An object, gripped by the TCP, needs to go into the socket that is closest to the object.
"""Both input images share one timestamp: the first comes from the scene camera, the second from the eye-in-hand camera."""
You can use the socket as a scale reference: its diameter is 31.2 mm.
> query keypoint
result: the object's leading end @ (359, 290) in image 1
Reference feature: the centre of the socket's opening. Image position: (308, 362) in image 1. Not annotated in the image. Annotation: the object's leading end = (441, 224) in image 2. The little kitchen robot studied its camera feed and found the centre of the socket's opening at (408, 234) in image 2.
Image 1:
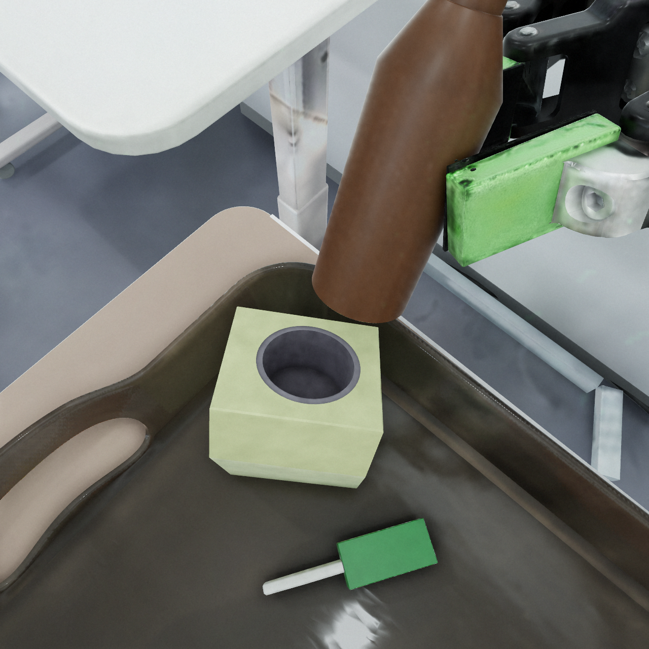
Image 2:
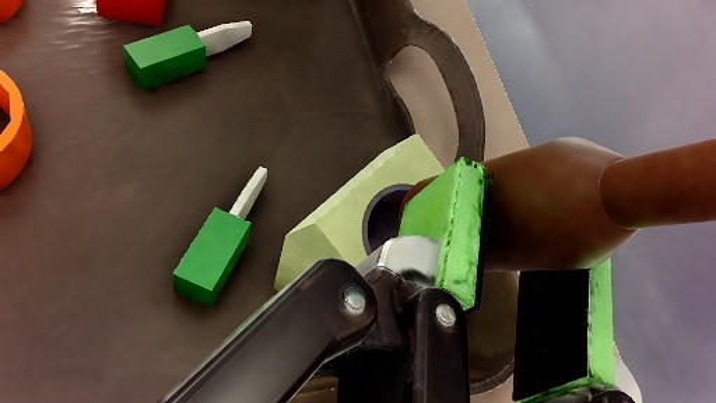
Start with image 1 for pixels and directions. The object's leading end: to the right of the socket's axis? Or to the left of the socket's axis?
Right

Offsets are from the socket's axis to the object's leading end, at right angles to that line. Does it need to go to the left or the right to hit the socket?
left

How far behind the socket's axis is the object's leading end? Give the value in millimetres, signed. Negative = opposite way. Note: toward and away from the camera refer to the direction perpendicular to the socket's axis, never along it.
-2.9

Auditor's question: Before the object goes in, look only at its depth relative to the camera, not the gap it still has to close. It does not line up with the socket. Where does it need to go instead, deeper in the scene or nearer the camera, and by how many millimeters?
Deeper in the scene, 2.9 mm

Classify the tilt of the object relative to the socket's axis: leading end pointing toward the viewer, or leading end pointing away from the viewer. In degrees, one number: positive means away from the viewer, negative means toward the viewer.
-2

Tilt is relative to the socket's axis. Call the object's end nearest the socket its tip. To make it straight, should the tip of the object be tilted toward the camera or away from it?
The tip should be tilted 2° away from the camera.

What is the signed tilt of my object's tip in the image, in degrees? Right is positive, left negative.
-5°
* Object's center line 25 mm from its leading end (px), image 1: (388, 214)
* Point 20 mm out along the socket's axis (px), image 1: (317, 318)
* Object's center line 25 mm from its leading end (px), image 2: (489, 216)
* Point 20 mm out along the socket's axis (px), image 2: (439, 224)
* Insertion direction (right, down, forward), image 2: [-0.43, 0.19, 0.88]
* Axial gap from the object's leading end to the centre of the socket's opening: 36.8 mm
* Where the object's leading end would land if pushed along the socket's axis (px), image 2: (382, 242)
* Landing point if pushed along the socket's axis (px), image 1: (337, 375)
